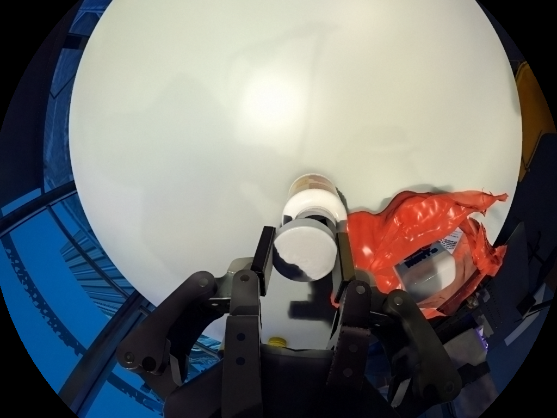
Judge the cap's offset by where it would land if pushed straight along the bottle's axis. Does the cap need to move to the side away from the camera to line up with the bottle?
Yes
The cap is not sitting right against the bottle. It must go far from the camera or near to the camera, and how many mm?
Far from the camera, by 3.6 mm.
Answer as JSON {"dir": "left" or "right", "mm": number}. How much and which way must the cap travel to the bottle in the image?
{"dir": "right", "mm": 7.5}
